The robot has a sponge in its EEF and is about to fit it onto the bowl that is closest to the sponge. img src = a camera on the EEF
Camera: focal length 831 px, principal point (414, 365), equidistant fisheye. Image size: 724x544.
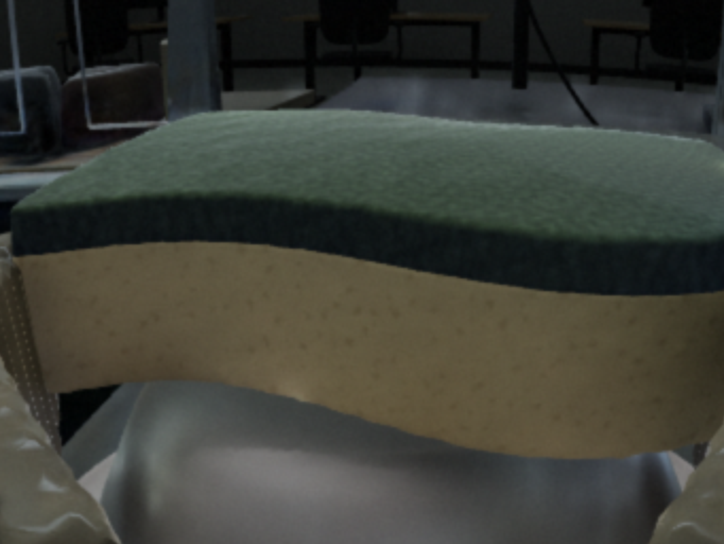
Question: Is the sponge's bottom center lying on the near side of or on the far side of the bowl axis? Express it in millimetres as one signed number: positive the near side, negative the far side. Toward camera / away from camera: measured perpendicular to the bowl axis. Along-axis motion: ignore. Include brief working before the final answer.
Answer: Bottom at (389, 326), bowl at (387, 351)
Gap along the axis ≈ 2.1 mm
Pushed straight on, it lands at (389, 337)
Its miss has a component of 14.0 px to the far side
Scale that way ≈ 2.52 px/mm
Offset = 14.0 / 2.52 = 5.6 mm
So: -5.6
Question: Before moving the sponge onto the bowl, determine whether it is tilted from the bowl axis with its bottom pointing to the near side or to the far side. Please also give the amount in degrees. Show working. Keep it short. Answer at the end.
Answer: If it were straight, the sponge would be seen about 66° from end-on
It's seen about 67° from end-on
Its tail end leans 67 - 66 = 1° to the far side, so its bottom points to the near side
So: Near side, 1°
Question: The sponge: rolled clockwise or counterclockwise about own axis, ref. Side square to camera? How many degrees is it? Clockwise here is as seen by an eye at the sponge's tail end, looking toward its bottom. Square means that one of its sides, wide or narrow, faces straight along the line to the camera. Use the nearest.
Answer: Clockwise, 15°
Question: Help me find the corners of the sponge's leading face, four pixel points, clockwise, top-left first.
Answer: (9, 394), (217, 242), (675, 279), (709, 487)
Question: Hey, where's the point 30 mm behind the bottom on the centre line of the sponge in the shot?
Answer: (388, 151)
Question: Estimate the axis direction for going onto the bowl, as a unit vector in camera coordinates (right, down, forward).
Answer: [0.00, 0.90, 0.44]
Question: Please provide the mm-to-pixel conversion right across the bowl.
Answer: 6.1
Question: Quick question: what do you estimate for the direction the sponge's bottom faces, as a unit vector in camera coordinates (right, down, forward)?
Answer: [-0.01, 0.90, 0.44]
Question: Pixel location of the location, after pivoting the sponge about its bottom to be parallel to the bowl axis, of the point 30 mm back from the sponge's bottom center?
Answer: (387, 151)
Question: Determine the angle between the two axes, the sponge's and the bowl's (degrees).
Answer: 1°
